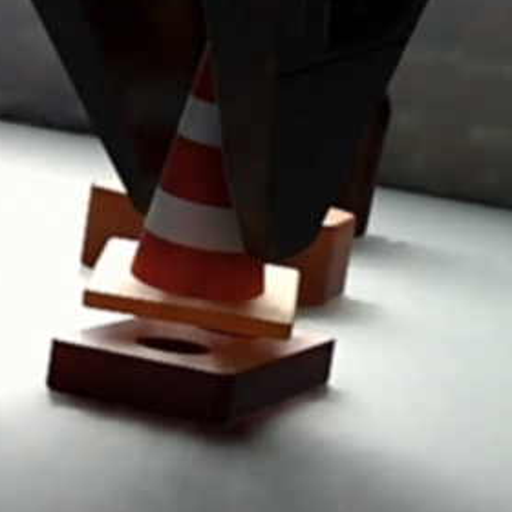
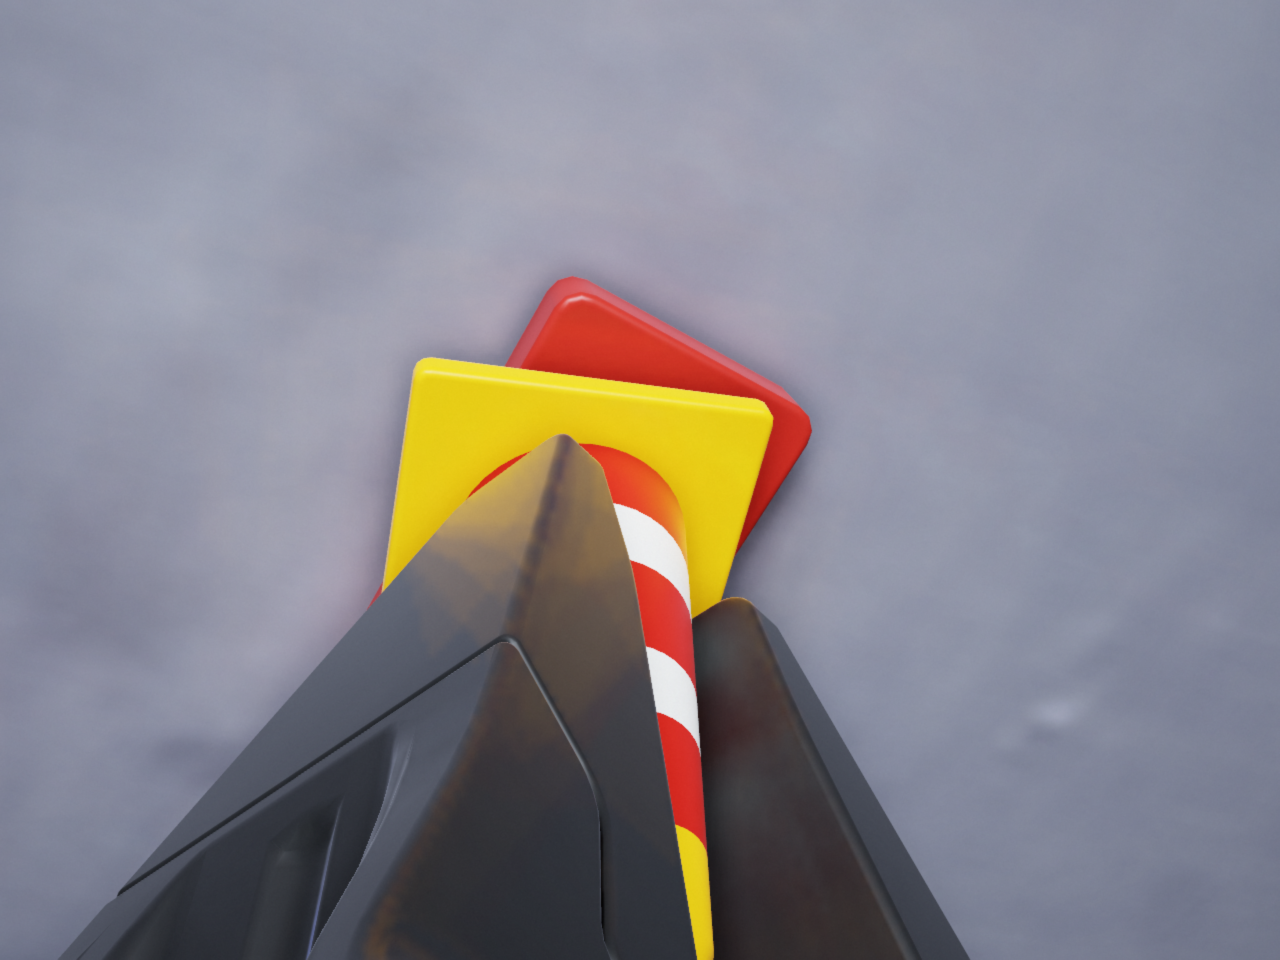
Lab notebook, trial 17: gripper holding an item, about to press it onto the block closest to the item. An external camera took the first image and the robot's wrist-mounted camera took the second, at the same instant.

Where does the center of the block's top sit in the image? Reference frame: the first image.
(203, 336)

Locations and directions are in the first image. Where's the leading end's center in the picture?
(195, 296)

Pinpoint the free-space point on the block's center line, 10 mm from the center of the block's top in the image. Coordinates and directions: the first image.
(214, 266)

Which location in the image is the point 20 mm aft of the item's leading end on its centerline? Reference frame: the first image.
(218, 160)

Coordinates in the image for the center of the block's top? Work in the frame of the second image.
(573, 565)

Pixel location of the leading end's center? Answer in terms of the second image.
(565, 530)

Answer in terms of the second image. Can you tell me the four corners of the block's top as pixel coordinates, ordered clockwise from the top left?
(563, 282), (822, 419), (581, 801), (329, 708)

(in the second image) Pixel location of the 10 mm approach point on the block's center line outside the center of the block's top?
(588, 619)

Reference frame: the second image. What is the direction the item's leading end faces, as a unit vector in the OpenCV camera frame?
[-0.17, -0.49, 0.85]

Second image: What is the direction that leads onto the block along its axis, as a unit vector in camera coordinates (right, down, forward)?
[-0.17, -0.37, 0.91]

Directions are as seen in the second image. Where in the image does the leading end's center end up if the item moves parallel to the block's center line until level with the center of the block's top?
(559, 508)

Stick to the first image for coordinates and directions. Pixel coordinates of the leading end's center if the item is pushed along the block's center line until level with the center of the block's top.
(190, 328)

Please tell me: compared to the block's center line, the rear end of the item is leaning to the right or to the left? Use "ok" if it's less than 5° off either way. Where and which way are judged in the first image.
ok

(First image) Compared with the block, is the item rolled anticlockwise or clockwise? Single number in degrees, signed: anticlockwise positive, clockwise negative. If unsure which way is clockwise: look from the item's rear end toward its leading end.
19

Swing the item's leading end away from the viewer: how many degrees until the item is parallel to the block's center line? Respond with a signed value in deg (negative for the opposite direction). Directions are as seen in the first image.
-8

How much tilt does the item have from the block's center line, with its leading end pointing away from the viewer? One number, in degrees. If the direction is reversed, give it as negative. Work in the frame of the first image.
8

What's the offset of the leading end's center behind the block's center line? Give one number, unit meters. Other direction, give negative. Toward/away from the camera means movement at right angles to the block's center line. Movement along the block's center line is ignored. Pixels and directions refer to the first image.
0.0052

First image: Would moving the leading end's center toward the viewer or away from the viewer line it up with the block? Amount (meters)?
toward, 0.0052 m

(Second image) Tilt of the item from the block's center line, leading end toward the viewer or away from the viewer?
toward

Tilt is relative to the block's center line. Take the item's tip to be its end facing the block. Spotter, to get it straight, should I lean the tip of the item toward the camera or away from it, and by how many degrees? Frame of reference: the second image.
Away from the camera, 7°
